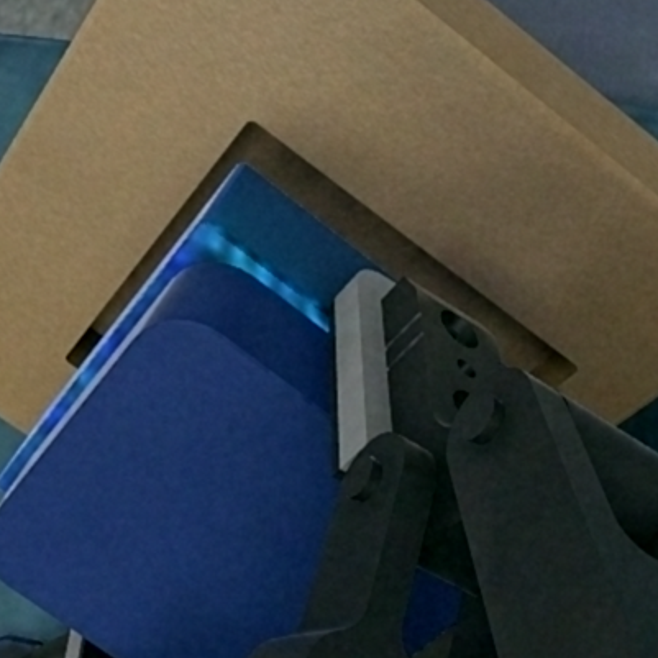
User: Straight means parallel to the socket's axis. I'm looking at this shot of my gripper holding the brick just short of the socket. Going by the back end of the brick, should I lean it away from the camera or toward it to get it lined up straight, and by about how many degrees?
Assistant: Away from the camera, 9°
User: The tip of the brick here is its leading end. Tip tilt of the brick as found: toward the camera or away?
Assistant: As found, the tip is tilted 9° away from the camera.
